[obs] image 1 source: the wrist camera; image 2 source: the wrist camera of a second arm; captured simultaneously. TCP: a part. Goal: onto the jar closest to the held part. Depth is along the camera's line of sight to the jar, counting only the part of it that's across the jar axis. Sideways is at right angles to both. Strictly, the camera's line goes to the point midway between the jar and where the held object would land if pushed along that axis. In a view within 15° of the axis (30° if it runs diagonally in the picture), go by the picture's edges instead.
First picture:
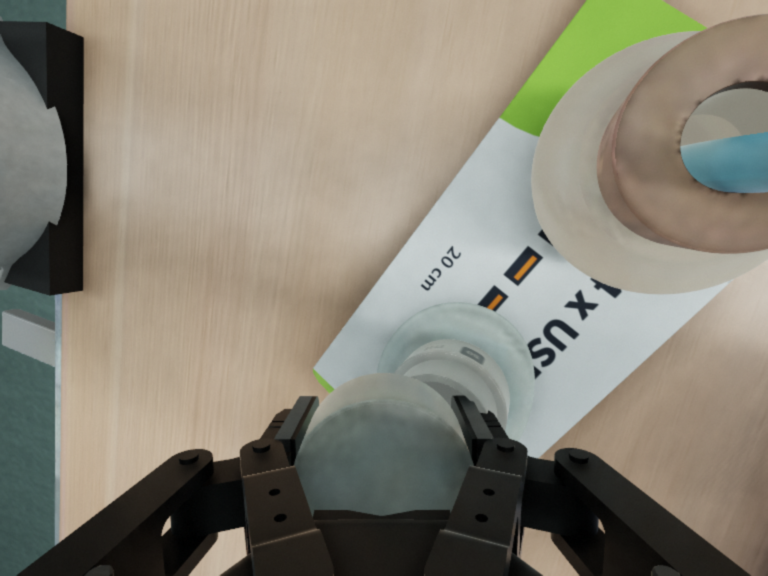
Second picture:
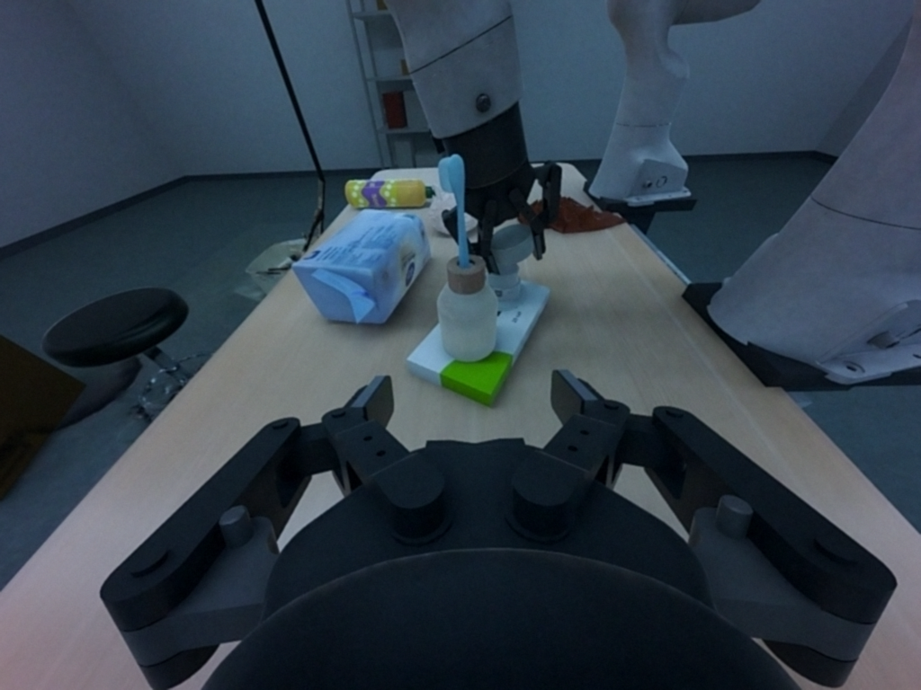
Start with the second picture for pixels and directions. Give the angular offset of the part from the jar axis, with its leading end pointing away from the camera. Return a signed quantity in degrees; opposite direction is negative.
7

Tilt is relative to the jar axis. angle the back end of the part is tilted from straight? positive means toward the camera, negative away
+7°

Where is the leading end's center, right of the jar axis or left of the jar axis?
Right

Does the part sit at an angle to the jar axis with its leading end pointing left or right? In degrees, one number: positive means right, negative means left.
18

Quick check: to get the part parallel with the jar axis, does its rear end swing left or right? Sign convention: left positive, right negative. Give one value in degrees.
-18
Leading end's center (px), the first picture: (384, 448)
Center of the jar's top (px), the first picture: (433, 430)
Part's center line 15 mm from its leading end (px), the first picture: (383, 473)
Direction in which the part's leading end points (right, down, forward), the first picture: [0.01, -0.14, 0.99]
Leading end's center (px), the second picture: (513, 251)
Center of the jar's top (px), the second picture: (502, 267)
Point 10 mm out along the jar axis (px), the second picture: (503, 260)
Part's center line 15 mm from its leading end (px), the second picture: (510, 241)
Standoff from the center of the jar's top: 22.6 mm
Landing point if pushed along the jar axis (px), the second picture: (511, 267)
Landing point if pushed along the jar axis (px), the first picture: (403, 419)

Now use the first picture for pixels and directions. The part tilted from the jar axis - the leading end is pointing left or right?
Left

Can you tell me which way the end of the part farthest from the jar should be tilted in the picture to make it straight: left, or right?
Left
